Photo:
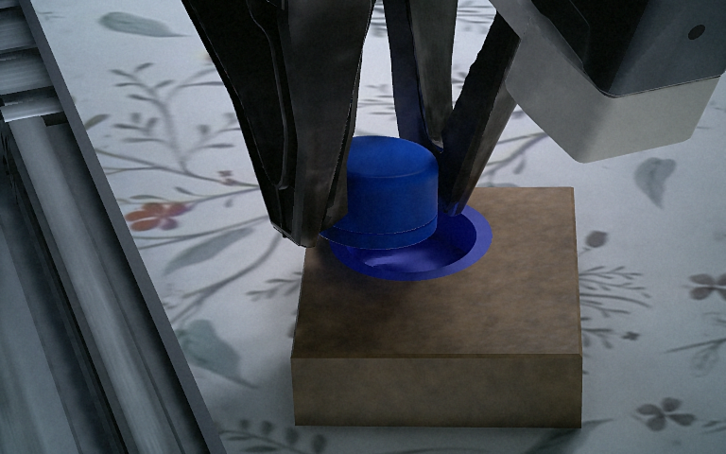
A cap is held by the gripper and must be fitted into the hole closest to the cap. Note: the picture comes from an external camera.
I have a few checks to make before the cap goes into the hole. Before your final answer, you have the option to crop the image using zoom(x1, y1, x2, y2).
zoom(170, 30, 560, 420)
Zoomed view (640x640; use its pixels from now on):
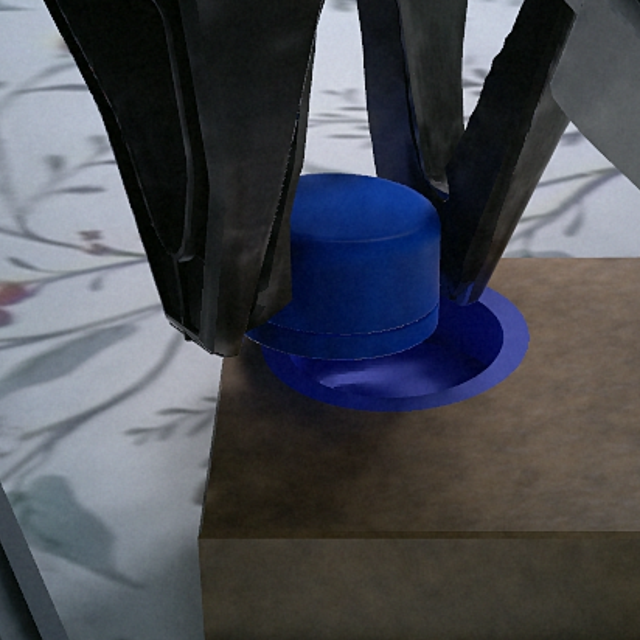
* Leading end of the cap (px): (334, 317)
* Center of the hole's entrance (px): (394, 338)
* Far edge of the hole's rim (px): (392, 282)
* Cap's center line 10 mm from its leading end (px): (336, 254)
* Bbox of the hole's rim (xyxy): [286, 282, 503, 397]
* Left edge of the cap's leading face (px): (231, 314)
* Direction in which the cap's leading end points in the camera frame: [-0.03, 0.91, 0.41]
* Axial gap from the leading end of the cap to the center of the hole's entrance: 5 mm
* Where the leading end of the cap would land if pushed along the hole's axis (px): (336, 346)
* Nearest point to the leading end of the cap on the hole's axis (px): (394, 308)

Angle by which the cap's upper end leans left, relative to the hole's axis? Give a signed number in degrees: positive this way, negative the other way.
-4

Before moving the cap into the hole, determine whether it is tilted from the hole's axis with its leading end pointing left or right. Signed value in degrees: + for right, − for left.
-4

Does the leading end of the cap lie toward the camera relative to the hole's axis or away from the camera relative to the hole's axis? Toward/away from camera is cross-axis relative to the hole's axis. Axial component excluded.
Toward

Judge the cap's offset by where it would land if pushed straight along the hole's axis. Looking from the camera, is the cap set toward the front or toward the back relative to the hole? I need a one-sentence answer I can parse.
It is set toward the front.

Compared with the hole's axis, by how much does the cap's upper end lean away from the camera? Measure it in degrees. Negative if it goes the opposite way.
7
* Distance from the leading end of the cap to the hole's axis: 9 mm
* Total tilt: 8°
